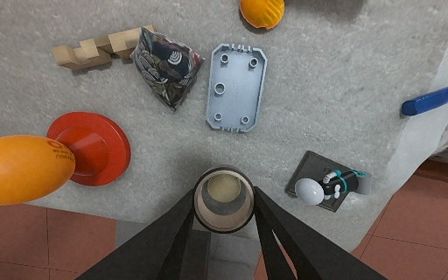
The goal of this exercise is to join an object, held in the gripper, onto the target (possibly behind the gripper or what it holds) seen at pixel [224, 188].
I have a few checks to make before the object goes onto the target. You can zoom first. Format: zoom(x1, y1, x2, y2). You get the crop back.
zoom(180, 150, 280, 250)
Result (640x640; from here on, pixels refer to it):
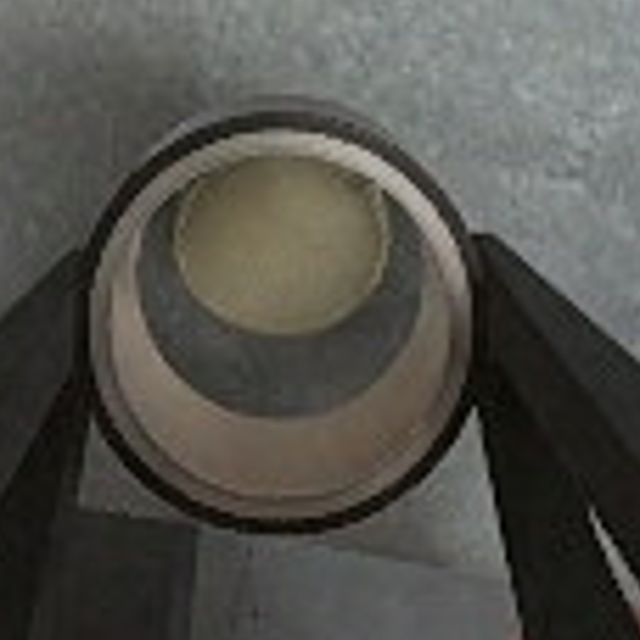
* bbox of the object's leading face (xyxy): [101, 93, 459, 454]
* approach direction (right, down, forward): [-0.02, -0.19, 0.98]
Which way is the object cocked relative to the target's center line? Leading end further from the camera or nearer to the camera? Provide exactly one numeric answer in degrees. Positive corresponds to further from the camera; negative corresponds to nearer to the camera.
14
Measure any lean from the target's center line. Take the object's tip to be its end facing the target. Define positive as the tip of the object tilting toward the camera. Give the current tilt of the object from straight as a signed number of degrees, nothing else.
-14
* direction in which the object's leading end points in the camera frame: [0.00, 0.05, 1.00]
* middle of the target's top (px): [281, 244]
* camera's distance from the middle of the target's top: 12.9 cm
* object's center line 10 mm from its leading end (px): [280, 300]
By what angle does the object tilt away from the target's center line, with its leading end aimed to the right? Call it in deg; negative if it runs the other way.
0
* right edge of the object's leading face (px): [459, 266]
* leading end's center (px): [280, 272]
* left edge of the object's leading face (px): [101, 277]
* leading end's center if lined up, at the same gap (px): [282, 275]
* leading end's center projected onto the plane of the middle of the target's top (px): [279, 241]
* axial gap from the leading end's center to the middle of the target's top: 7.6 mm
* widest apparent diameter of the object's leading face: 362 px
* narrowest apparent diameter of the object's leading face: 355 px
